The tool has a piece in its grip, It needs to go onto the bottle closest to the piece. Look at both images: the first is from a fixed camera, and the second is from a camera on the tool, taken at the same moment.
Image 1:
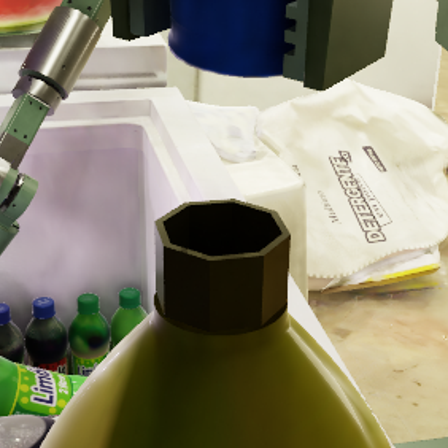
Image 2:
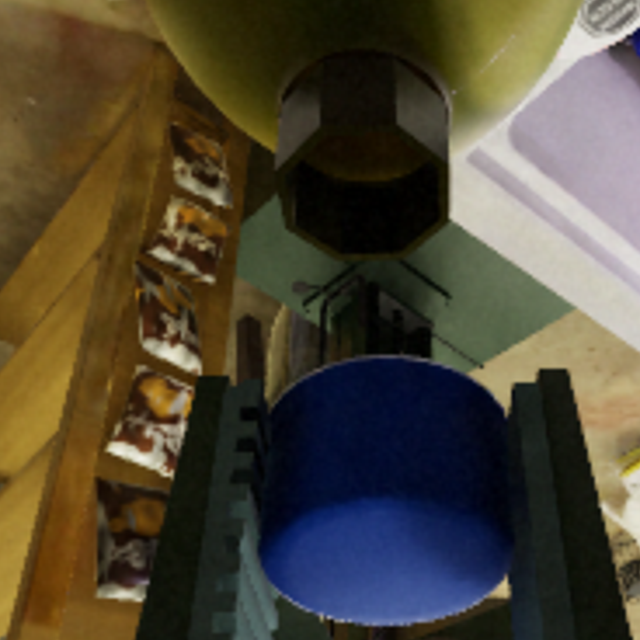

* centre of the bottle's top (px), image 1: (223, 227)
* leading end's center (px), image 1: (256, 41)
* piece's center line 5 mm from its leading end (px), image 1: (255, 14)
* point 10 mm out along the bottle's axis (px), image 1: (224, 178)
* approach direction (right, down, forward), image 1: [-0.08, 0.88, 0.48]
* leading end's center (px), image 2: (387, 443)
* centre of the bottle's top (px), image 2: (363, 198)
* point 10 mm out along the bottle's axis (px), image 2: (363, 248)
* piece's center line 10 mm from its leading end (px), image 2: (387, 507)
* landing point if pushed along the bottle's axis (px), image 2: (384, 267)
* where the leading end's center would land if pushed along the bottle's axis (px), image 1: (251, 199)
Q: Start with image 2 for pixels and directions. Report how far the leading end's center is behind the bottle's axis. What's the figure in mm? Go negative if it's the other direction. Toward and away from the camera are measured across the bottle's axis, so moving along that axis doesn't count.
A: 13.2
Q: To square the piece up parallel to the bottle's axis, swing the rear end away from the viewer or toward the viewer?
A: away
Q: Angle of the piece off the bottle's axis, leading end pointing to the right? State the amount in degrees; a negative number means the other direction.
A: 1.0
